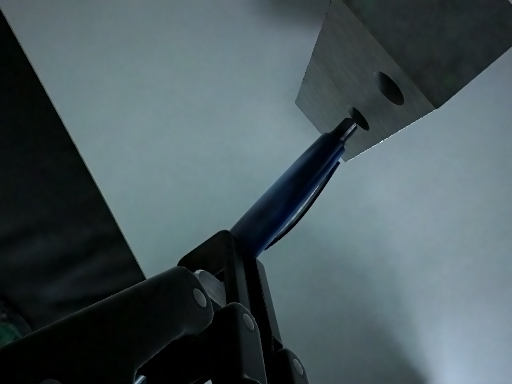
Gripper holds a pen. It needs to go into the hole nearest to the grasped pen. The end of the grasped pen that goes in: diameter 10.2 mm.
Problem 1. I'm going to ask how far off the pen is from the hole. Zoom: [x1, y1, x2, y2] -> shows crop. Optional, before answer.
[250, 100, 400, 250]
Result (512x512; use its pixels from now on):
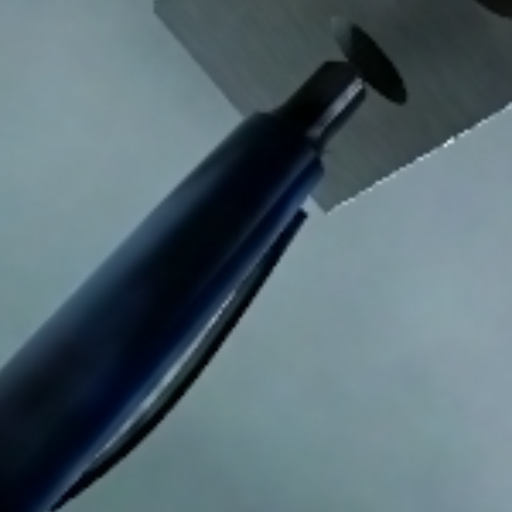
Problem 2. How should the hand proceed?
Swing the pen's back end 8 degrees up in the image and 8 degrees away from the camera, pivoting on its leading end. Shift the pen 3.8 mm away from the camera. Then guide it straight in.
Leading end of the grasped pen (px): x=353, y=71
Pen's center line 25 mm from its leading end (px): x=198, y=244
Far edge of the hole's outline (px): x=356, y=70
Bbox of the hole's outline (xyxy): [330, 15, 407, 104]
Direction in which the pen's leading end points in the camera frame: [0.66, -0.73, 0.18]
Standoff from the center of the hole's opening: 3.0 mm
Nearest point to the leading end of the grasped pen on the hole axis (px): x=346, y=78
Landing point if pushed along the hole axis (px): x=375, y=52
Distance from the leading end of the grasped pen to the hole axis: 3.8 mm
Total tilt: 11 degrees
